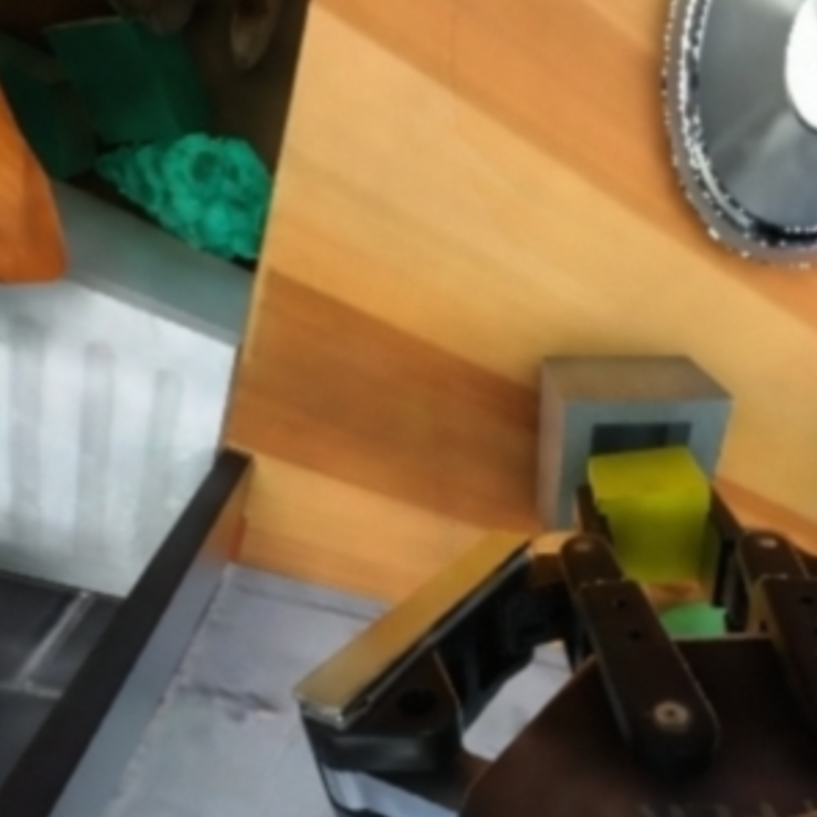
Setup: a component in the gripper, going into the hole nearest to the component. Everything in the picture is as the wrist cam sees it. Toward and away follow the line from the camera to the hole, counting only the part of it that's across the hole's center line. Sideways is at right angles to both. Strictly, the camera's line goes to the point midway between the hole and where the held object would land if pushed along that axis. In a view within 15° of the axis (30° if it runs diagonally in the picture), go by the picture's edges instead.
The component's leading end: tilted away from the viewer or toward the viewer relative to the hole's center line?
Away

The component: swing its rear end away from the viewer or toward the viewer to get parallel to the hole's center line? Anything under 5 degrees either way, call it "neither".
Away

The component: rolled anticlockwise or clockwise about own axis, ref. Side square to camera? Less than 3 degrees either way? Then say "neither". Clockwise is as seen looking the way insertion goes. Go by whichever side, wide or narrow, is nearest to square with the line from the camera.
Clockwise

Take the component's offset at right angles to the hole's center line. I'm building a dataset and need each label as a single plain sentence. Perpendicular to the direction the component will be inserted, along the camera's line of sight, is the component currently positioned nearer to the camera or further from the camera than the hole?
It is positioned further from the camera.

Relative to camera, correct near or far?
Near

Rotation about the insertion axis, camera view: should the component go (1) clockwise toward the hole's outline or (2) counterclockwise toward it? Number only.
1

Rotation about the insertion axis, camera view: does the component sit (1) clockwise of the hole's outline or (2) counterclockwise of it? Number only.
2

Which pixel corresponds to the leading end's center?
(637, 494)

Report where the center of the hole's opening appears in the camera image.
(635, 469)

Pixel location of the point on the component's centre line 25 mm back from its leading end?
(651, 533)

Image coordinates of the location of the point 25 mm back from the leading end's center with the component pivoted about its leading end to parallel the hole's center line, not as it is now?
(662, 539)

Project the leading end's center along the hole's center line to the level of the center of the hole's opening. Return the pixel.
(634, 488)
